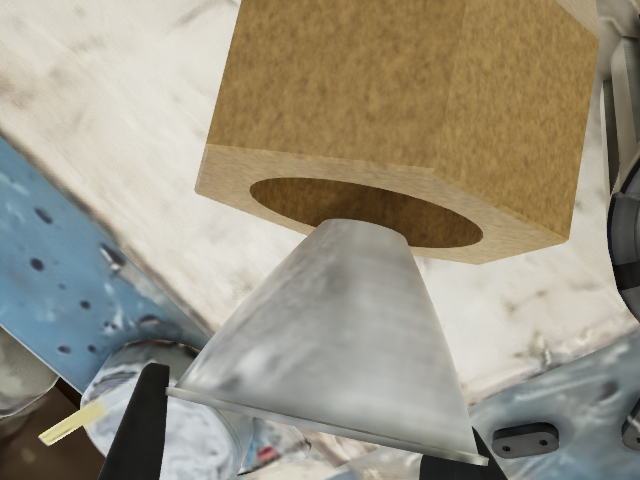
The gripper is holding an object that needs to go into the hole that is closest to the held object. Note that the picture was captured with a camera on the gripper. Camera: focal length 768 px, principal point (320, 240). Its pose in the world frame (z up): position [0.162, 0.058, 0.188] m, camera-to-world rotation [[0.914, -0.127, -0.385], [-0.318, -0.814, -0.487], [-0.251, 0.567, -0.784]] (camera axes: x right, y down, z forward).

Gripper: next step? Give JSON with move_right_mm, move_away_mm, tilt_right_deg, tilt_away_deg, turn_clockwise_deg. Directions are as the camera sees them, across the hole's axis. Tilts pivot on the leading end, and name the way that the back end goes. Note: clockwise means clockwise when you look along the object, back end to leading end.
{"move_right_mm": -0.4, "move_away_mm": -1.6, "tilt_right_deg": 0, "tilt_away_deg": 2, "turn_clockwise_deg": 0}
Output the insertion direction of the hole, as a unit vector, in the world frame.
[0.24, 0.63, -0.74]
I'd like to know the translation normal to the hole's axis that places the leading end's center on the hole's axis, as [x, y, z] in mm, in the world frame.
[0.3, 1.2, 1.1]
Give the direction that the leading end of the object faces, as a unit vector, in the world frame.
[0.23, 0.61, -0.76]
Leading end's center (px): (363, 232)
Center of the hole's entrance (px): (364, 216)
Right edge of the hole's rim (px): (481, 240)
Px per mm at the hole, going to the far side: 1.4
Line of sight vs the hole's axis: 77 deg
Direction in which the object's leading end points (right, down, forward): [0.21, -0.95, 0.21]
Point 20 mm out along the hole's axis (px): (338, 341)
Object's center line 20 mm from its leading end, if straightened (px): (338, 356)
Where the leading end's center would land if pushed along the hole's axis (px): (366, 219)
